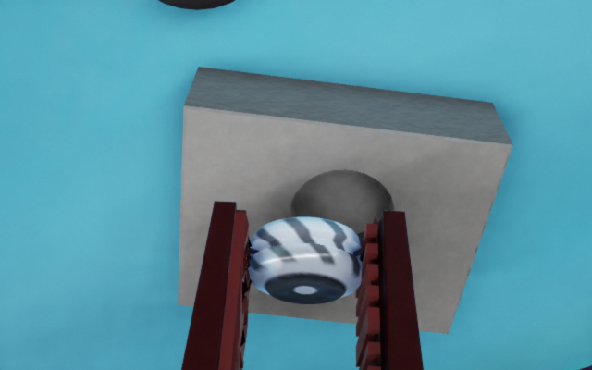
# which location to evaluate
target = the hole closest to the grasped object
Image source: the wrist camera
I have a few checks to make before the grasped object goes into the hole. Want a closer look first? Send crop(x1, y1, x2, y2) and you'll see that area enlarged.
crop(110, 20, 440, 350)
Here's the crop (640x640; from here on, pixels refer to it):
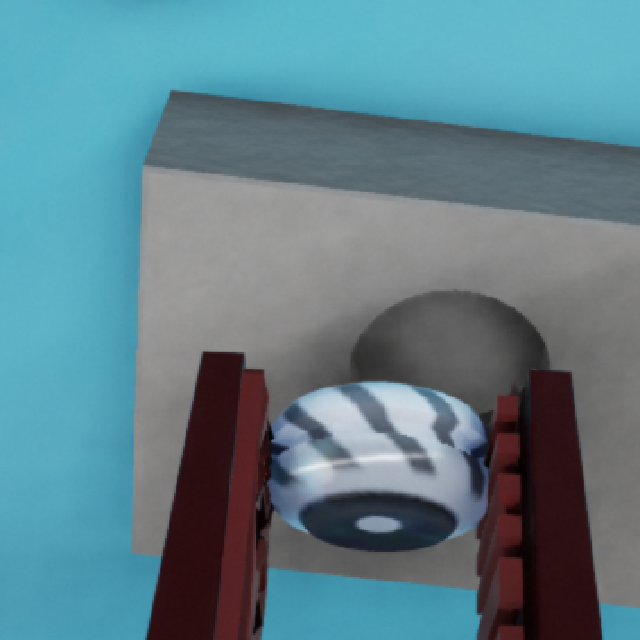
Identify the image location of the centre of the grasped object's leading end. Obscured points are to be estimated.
[382, 414]
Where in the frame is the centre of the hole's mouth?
[449, 376]
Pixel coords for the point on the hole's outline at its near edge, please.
[449, 290]
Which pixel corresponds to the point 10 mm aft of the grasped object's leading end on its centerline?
[378, 506]
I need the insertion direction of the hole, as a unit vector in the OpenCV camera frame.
[0.03, -0.55, 0.84]
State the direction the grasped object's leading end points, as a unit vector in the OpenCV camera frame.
[0.04, -0.86, 0.50]
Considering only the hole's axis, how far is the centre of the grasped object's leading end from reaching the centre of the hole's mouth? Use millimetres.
18.9 mm
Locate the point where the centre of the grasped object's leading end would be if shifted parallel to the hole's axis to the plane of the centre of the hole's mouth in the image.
[384, 314]
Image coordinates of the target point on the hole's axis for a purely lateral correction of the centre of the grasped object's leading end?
[454, 480]
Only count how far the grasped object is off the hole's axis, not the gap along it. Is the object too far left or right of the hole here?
left
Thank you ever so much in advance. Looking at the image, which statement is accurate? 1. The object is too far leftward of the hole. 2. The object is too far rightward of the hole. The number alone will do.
1
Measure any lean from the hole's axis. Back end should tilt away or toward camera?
toward
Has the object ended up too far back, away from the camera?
No
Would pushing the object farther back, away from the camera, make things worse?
No
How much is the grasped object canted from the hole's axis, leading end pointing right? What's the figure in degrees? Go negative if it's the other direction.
2
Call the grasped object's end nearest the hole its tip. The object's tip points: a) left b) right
b
